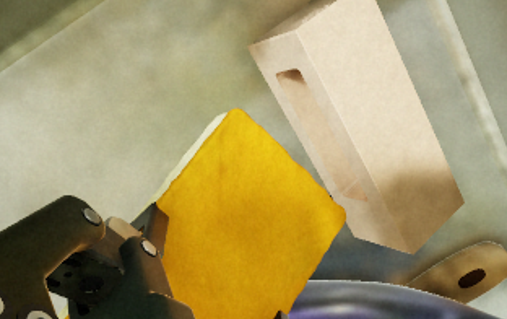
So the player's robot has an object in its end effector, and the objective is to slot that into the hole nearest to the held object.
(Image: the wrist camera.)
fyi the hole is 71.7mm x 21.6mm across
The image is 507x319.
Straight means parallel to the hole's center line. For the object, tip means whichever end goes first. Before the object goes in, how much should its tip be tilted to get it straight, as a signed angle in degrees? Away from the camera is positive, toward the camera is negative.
-2°

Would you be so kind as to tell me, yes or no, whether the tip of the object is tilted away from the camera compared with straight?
Yes

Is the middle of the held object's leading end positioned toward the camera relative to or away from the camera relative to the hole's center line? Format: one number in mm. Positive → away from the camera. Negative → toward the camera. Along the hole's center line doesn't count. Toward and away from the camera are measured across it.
-11.1

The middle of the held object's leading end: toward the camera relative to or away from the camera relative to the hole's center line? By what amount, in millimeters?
Toward, 11.1 mm

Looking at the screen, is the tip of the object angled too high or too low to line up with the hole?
Too high

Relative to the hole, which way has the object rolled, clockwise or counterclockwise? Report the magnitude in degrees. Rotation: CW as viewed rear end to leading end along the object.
Counterclockwise, 5°

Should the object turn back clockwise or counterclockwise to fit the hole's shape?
clockwise

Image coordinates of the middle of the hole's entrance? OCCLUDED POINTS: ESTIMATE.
[322, 138]

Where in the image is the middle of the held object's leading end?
[287, 162]

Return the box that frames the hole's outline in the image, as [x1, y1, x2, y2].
[273, 67, 369, 202]

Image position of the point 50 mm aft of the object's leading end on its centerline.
[219, 258]

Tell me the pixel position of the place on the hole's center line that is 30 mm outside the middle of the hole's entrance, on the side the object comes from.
[275, 177]

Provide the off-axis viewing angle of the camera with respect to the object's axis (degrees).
66°

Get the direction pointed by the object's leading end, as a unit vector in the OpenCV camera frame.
[0.55, -0.77, 0.33]

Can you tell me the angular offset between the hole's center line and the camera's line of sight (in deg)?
63°

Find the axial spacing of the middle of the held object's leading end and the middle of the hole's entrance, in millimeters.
25.6 mm

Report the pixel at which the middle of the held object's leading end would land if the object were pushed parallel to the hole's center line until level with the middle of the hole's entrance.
[329, 128]
